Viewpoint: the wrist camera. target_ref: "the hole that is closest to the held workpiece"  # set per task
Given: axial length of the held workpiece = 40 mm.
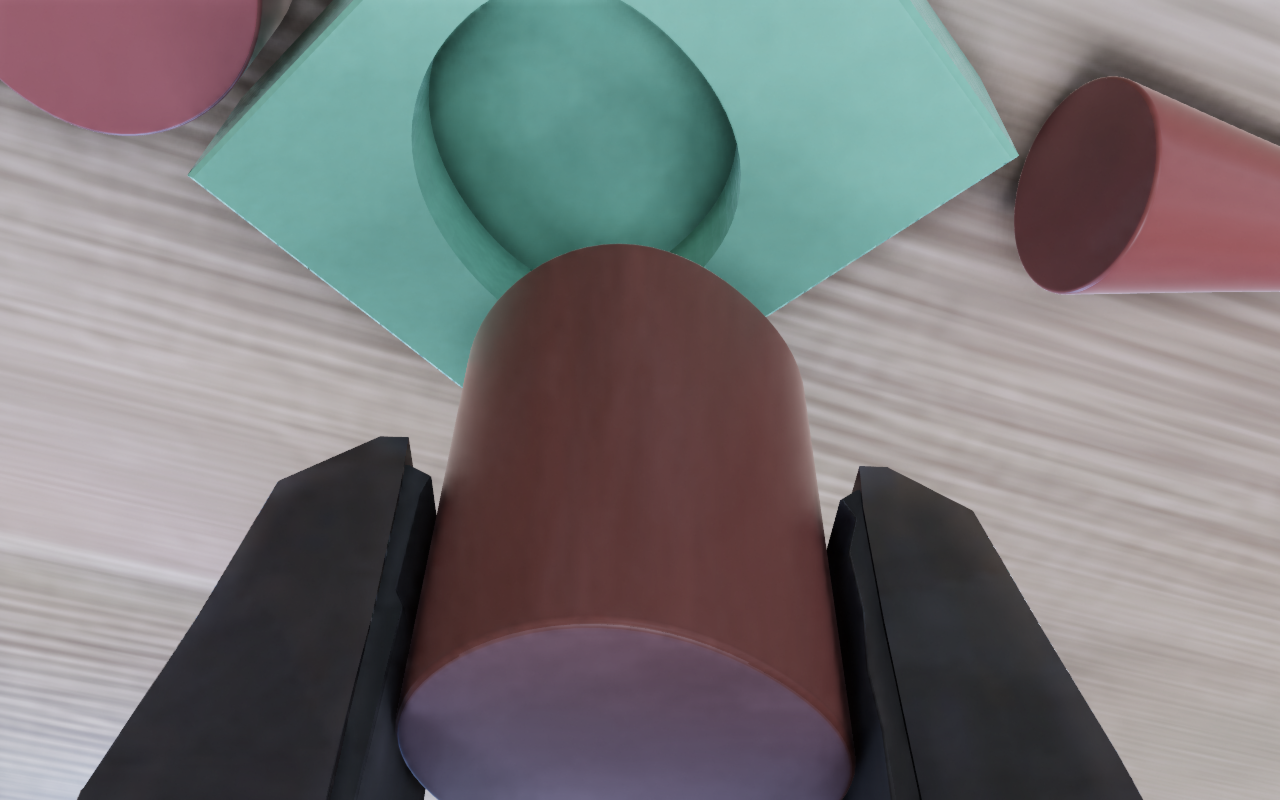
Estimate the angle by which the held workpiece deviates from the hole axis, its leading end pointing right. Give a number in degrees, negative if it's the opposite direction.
0
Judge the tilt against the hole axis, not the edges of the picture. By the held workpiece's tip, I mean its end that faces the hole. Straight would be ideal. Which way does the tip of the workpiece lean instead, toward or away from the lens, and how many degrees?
Toward the lens, 4°
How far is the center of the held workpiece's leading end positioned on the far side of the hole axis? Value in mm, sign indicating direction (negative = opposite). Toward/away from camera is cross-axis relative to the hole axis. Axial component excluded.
+13
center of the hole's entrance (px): (571, 177)
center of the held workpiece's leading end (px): (631, 398)
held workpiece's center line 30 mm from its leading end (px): (616, 658)
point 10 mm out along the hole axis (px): (564, 226)
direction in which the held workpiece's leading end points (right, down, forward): [0.04, -0.71, 0.70]
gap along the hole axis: 21 mm
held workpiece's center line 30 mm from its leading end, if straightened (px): (619, 645)
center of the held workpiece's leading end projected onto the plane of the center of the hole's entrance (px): (638, 282)
